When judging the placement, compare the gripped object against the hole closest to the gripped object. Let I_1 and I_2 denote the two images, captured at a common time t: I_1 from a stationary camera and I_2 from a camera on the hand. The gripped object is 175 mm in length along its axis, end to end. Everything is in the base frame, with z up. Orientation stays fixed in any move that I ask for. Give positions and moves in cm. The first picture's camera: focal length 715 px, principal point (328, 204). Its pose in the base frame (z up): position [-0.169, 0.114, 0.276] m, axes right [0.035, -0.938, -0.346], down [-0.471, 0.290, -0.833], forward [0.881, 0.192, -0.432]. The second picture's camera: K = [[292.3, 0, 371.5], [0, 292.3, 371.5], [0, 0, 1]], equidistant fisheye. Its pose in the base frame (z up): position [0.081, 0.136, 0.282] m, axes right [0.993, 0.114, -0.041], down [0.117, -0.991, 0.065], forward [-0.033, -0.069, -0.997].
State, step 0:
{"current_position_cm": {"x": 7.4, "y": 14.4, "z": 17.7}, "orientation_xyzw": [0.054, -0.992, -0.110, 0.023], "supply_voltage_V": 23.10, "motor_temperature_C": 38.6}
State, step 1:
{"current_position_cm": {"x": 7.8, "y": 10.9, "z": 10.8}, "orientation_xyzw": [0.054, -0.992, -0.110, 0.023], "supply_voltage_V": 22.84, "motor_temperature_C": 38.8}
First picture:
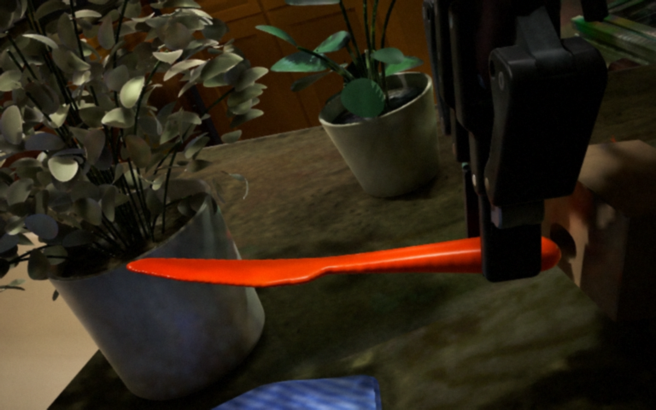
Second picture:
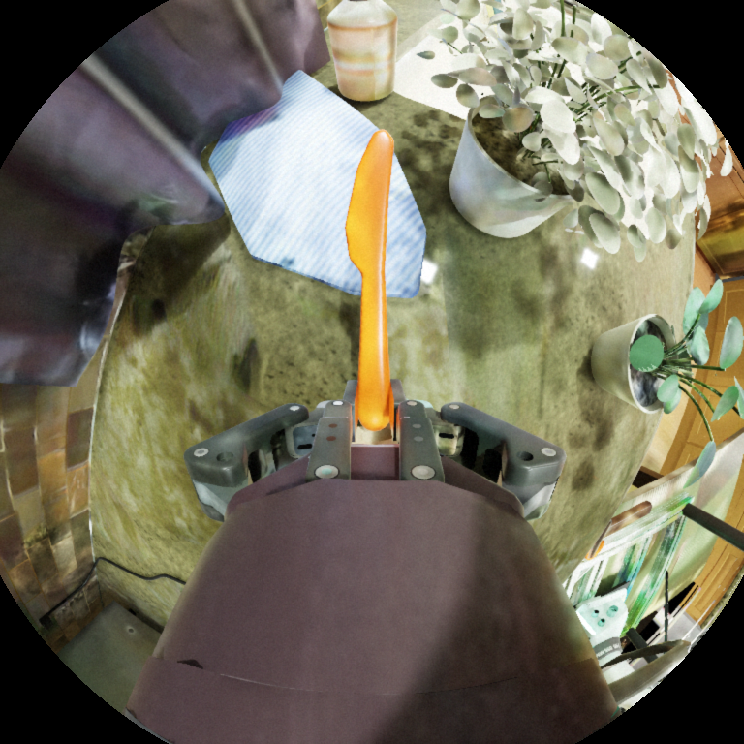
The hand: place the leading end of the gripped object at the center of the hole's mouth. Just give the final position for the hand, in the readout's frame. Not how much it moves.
{"x": 8.0, "y": 10.7, "z": 11.0}
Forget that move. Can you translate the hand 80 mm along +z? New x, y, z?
{"x": 7.8, "y": 10.9, "z": 18.8}
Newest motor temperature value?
38.8 C
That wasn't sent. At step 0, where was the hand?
{"x": 7.4, "y": 14.4, "z": 17.7}
